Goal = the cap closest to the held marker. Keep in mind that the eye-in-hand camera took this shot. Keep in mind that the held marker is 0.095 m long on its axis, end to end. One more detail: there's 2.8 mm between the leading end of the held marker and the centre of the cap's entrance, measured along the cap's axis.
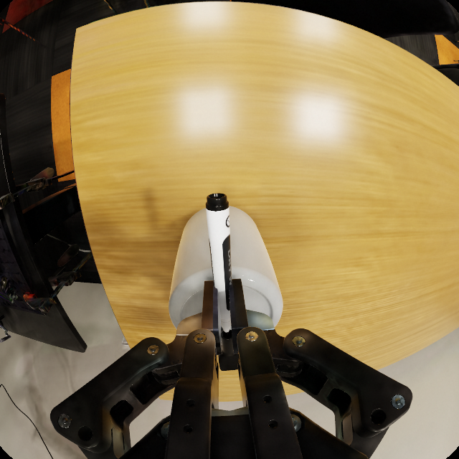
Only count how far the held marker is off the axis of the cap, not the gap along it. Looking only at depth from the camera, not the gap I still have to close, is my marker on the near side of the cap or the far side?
It's on the near side.
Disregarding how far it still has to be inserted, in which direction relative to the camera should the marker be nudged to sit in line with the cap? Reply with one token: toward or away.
away
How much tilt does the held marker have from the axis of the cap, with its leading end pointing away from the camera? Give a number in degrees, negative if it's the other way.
+2.5
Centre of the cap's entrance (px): (227, 334)
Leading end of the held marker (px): (226, 333)
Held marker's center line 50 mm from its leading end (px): (222, 277)
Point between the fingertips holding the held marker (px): (223, 293)
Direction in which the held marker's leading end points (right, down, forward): [0.04, 0.90, 0.44]
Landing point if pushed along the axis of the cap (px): (227, 336)
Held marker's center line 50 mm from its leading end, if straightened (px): (221, 275)
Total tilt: 2.6°
